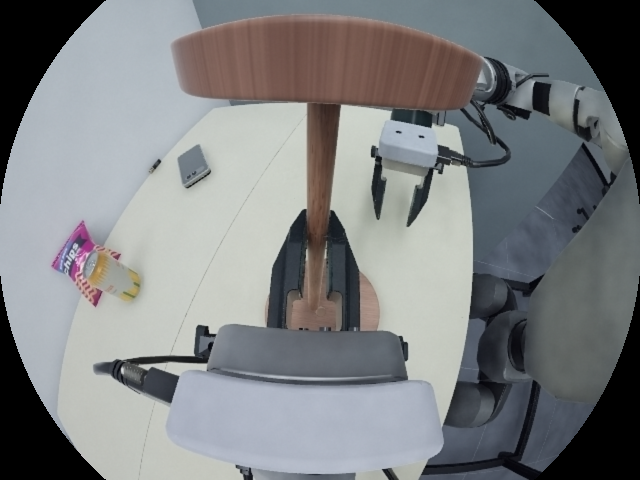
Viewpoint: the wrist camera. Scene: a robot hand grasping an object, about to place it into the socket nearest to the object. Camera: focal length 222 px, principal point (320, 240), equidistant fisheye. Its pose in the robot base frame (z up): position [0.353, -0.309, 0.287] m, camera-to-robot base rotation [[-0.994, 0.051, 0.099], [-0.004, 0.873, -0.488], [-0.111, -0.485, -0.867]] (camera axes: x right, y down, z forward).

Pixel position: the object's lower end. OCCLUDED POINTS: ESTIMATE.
(313, 305)

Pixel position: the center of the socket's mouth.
(320, 311)

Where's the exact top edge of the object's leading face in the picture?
(313, 301)

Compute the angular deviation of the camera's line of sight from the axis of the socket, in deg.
12 deg

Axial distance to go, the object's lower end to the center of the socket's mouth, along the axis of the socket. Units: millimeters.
Can't tell exactly from nearly end-on: about 3 to 31 mm. A look from the side would help.

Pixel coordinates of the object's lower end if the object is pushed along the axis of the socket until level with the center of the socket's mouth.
(315, 308)

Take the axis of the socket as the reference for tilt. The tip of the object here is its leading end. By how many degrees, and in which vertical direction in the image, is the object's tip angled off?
5° down

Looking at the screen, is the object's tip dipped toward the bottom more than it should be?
Yes

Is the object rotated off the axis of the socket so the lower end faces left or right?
Left

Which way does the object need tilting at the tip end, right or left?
Right

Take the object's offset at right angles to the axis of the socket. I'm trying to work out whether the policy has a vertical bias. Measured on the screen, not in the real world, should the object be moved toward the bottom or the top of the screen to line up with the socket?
Bottom

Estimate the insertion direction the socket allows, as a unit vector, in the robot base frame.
[0.00, 0.00, -1.00]

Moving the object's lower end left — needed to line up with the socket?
No

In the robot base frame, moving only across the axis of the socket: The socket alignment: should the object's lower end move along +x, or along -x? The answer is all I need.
-x

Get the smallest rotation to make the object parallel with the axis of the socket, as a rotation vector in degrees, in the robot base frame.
[-5, 9, 0]
